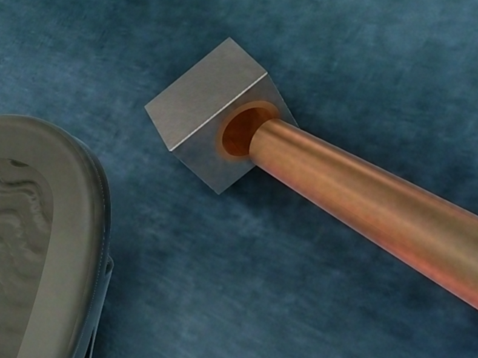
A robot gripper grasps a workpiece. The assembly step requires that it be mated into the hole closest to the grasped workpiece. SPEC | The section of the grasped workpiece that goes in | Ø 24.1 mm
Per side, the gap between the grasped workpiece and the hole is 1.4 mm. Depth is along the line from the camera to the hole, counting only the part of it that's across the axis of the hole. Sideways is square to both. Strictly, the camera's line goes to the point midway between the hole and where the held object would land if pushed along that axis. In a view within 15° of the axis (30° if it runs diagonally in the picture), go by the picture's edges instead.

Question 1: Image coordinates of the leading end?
(267, 141)

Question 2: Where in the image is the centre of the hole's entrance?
(248, 132)

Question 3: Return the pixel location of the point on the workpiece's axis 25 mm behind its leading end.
(309, 165)

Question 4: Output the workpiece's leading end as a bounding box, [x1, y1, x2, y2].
[248, 117, 284, 164]

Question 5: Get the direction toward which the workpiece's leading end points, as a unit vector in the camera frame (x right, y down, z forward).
[-0.64, -0.42, 0.64]

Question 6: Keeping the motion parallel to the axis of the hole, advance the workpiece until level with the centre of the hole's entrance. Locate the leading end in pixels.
(261, 135)

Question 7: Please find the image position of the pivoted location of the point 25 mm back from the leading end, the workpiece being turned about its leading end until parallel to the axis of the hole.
(297, 176)

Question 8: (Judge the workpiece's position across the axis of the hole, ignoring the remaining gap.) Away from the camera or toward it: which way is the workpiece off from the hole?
away

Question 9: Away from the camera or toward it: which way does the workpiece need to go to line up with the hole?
toward

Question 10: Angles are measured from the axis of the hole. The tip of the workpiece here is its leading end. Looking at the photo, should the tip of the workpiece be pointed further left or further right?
It should be pointed further right.
